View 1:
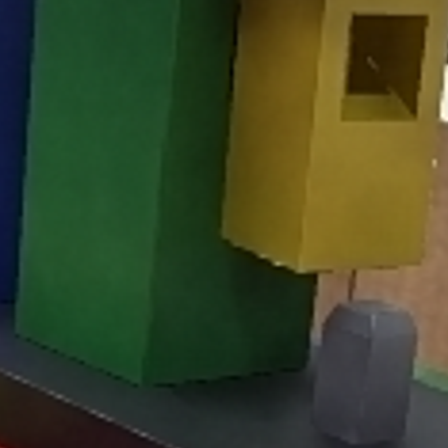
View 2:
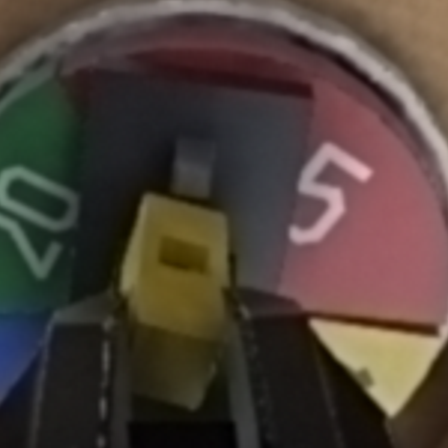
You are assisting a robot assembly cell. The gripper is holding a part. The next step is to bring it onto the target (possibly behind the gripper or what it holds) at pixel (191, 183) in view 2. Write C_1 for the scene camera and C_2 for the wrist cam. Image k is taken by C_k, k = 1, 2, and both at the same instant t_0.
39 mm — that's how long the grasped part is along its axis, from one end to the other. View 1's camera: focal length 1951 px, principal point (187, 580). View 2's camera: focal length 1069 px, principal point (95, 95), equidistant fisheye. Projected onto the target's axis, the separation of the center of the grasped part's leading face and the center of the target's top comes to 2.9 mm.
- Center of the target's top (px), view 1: (373, 306)
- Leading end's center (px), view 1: (320, 252)
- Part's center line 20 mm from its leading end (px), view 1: (342, 36)
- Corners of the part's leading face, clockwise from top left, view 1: (219, 239), (341, 233), (423, 266), (297, 274)
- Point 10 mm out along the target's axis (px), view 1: (387, 196)
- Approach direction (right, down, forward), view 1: [-0.09, 0.93, 0.35]
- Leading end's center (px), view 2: (174, 238)
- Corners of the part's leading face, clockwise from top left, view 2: (146, 192), (225, 214), (200, 282), (124, 261)
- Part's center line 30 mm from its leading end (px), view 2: (170, 332)
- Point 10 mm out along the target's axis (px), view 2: (188, 209)
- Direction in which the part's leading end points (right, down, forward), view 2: [0.09, -0.35, 0.93]
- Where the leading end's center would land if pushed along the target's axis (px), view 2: (175, 230)
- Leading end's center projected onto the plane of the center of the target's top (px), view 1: (316, 282)
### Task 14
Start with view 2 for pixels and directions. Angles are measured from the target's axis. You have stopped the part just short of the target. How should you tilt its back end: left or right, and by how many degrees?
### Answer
Left, 2°
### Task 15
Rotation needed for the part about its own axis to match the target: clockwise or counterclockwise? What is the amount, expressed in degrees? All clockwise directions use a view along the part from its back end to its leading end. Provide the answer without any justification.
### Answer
Counterclockwise, 9°
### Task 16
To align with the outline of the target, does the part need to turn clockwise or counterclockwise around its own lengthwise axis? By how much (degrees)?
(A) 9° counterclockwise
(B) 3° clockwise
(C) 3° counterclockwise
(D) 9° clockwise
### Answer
A
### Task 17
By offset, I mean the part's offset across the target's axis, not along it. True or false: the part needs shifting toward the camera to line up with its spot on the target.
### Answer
True
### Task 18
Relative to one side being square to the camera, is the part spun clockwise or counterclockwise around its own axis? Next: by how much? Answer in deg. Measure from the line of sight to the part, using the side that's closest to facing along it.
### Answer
Clockwise, 15°
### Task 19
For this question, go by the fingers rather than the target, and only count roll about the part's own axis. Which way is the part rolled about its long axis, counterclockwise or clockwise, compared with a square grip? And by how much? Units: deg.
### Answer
Clockwise, 19°
